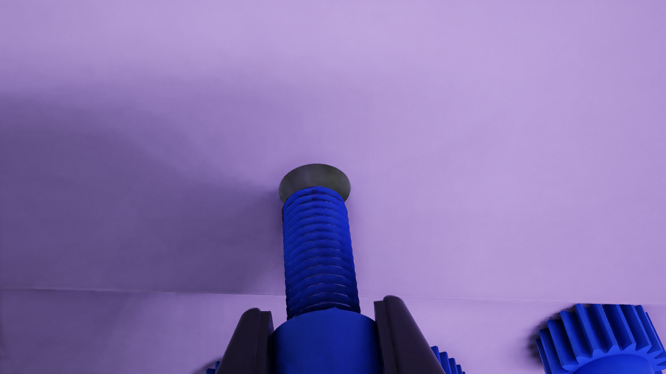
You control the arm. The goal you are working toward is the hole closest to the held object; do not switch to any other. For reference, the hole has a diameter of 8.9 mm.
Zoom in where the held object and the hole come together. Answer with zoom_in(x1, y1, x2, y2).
zoom_in(220, 64, 530, 374)
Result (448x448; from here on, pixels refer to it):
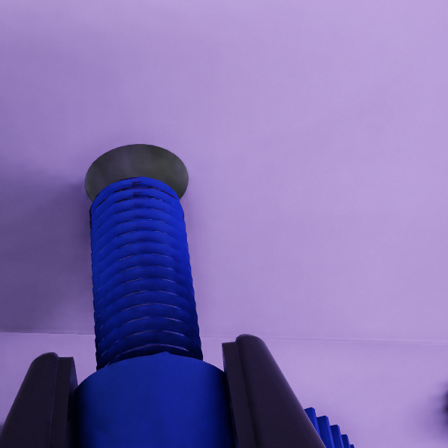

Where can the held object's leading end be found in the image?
(136, 210)

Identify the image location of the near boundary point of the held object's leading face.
(133, 176)

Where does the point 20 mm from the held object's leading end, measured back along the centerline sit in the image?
(153, 401)

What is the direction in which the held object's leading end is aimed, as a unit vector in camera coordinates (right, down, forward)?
[-0.08, -0.69, 0.72]

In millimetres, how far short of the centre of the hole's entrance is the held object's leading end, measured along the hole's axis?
2 mm

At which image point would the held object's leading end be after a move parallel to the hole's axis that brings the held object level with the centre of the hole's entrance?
(135, 198)

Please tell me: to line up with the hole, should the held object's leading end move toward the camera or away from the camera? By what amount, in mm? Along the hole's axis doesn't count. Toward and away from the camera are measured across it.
toward, 2 mm
